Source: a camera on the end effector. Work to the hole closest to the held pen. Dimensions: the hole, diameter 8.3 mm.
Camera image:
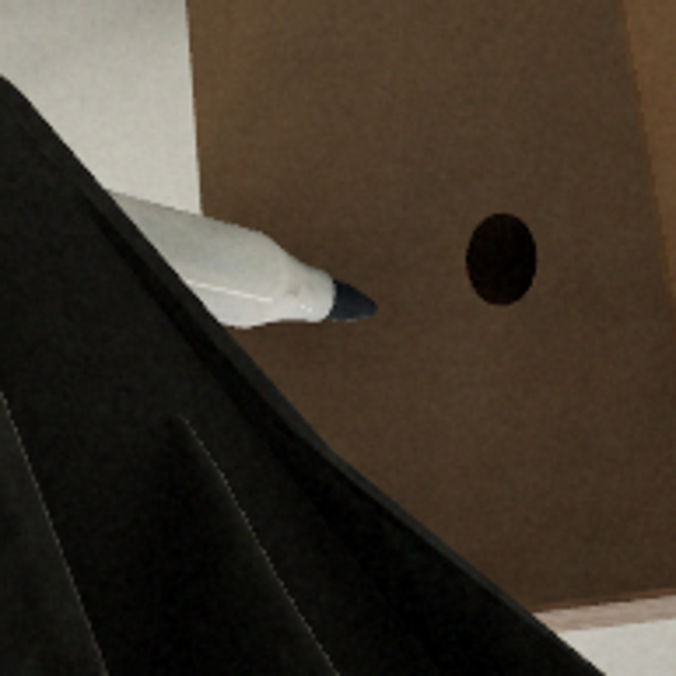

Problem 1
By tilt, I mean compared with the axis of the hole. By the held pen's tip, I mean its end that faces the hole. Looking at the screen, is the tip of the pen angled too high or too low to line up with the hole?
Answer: Too low
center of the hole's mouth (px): (501, 259)
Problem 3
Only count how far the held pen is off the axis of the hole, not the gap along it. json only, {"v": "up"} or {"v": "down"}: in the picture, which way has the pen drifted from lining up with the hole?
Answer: {"v": "down"}
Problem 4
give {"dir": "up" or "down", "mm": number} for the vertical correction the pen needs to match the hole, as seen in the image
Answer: {"dir": "up", "mm": 6.3}
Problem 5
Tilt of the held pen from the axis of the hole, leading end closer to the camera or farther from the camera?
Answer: closer
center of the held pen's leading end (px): (374, 309)
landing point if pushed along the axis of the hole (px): (479, 326)
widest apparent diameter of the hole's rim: 93 px
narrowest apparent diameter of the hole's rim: 71 px
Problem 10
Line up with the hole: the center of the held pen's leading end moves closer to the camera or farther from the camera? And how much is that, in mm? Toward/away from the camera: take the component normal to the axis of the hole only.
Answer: closer, 1.7 mm
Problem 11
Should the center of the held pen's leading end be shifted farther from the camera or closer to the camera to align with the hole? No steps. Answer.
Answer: closer
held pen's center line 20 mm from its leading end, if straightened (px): (211, 283)
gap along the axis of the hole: 14.2 mm
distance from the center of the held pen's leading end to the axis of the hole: 6.5 mm
